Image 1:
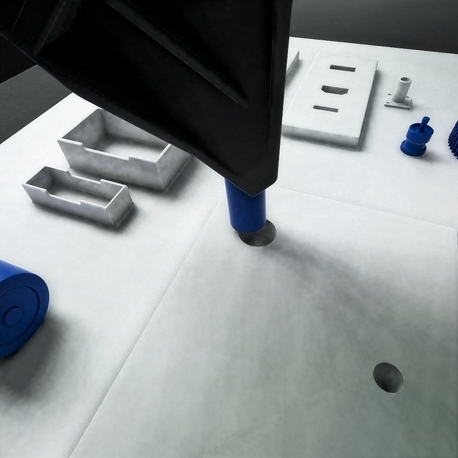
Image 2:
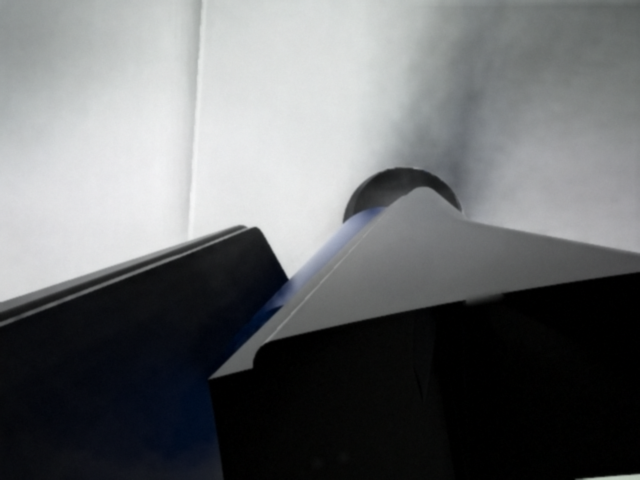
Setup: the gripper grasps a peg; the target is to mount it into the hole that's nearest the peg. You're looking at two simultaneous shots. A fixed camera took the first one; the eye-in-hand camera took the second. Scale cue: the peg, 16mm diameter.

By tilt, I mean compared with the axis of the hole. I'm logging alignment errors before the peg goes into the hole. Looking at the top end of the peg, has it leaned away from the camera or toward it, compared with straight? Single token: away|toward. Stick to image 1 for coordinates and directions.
away
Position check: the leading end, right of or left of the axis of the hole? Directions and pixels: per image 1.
left
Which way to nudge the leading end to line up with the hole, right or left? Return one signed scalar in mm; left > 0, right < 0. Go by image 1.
-4.1
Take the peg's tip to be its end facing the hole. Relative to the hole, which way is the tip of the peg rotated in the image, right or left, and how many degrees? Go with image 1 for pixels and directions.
Right, 4 degrees
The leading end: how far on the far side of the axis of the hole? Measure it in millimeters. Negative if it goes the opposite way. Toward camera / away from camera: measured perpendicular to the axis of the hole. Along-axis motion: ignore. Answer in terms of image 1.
3.3
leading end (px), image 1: [248, 220]
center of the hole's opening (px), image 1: [257, 231]
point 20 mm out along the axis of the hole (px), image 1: [258, 198]
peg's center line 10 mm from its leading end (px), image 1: [246, 203]
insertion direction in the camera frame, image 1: [0.04, 0.65, 0.76]
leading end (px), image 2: [385, 264]
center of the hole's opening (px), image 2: [403, 228]
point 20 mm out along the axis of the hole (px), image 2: [397, 244]
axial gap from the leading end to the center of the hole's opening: 3.3 mm
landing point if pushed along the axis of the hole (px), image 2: [386, 261]
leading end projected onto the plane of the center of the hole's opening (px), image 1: [248, 225]
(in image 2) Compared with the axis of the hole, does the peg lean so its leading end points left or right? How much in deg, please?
right, 3°
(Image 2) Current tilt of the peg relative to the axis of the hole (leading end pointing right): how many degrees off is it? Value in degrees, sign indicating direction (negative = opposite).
3
